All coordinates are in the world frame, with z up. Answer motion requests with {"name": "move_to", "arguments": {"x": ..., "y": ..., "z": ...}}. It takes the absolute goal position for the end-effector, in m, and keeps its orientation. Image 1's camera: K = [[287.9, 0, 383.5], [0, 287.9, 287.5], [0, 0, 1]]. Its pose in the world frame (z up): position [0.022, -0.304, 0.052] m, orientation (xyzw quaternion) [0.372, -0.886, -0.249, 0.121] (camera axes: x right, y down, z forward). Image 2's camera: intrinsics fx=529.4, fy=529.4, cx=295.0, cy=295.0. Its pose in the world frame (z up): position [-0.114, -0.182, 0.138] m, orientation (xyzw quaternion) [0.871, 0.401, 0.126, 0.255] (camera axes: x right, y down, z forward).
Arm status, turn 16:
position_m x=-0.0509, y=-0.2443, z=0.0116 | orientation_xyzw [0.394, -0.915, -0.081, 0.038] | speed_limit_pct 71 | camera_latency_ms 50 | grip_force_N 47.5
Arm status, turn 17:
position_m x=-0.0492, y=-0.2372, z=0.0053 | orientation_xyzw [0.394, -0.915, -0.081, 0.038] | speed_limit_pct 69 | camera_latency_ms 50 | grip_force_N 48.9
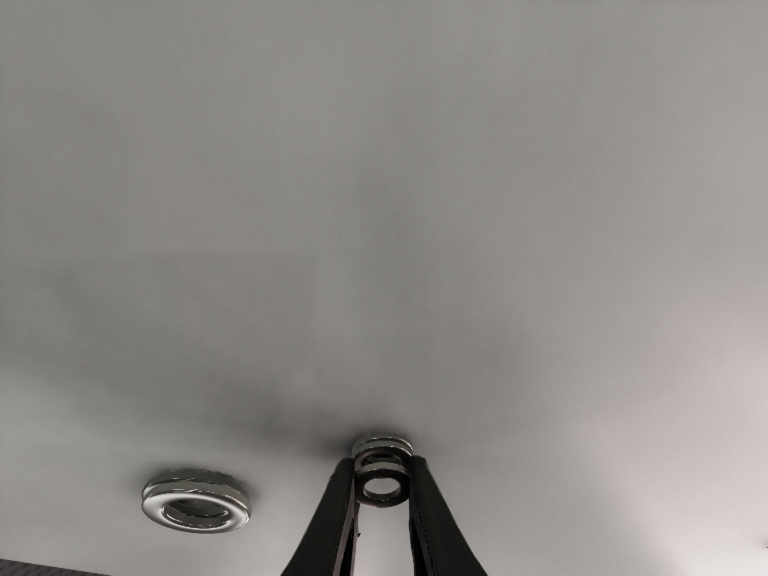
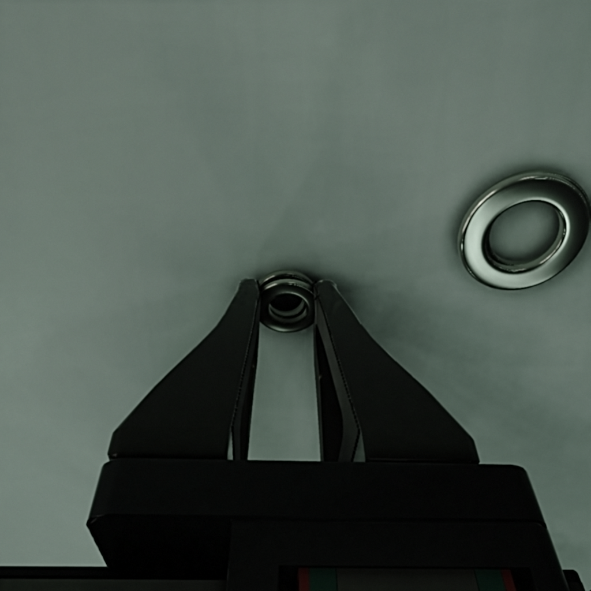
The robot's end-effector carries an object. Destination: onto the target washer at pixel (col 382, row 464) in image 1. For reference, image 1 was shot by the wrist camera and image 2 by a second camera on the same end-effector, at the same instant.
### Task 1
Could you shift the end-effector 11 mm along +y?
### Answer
{"name": "move_to", "arguments": {"x": -0.0492, "y": -0.2262, "z": 0.0053}}
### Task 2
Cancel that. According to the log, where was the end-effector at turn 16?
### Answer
x=-0.0509, y=-0.2443, z=0.0116
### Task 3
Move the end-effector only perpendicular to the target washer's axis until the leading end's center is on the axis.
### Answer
{"name": "move_to", "arguments": {"x": -0.0480, "y": -0.2387, "z": 0.0053}}
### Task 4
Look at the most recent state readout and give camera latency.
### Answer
50 ms
